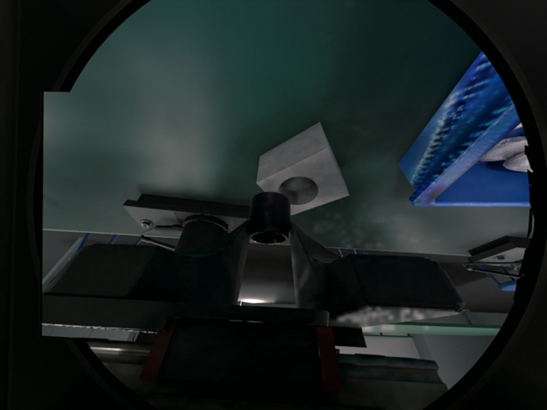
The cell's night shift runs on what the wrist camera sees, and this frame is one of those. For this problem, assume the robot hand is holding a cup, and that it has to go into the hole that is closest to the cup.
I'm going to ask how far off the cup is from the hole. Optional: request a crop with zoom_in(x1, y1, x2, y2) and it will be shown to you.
zoom_in(190, 120, 360, 290)
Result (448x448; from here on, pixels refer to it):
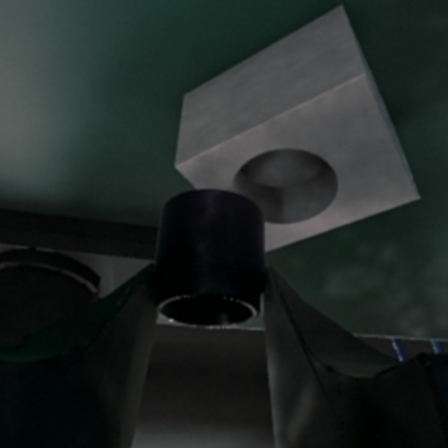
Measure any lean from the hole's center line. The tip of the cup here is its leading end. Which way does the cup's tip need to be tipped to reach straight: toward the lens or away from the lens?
Away from the lens, by 10°.
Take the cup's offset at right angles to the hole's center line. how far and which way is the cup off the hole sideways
27 mm left
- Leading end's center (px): [212, 216]
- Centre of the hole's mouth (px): [284, 189]
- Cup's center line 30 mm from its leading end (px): [209, 295]
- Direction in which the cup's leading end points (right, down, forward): [0.03, -0.87, 0.50]
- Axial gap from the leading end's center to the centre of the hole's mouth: 13 mm
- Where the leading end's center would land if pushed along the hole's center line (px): [214, 192]
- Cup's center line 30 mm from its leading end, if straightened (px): [209, 288]
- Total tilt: 10 degrees
